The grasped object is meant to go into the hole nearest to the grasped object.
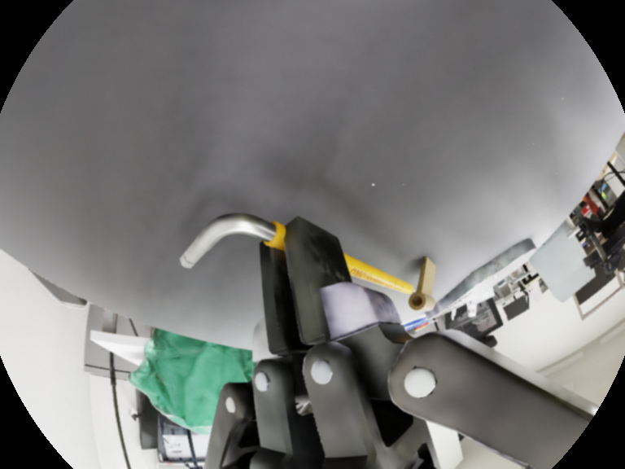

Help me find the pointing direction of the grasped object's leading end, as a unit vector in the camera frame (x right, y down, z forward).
[0.65, 0.31, 0.69]
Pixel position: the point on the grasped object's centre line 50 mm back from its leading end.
(389, 281)
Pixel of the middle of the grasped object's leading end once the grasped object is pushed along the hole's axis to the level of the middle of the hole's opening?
(416, 291)
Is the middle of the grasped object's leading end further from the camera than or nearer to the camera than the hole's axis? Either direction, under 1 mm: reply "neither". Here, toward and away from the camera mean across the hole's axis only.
further
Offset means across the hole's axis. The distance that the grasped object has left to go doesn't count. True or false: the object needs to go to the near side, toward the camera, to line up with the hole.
True
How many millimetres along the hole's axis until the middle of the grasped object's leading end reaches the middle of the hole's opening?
Can't tell exactly at this size: probably 0 to 11 mm. A closer look would settle it.
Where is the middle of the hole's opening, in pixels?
(417, 301)
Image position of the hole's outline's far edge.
(412, 299)
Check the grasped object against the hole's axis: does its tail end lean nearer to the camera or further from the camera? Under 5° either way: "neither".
neither
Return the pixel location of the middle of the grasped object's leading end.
(413, 290)
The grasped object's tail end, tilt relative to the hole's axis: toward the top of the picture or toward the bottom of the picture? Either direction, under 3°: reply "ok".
ok
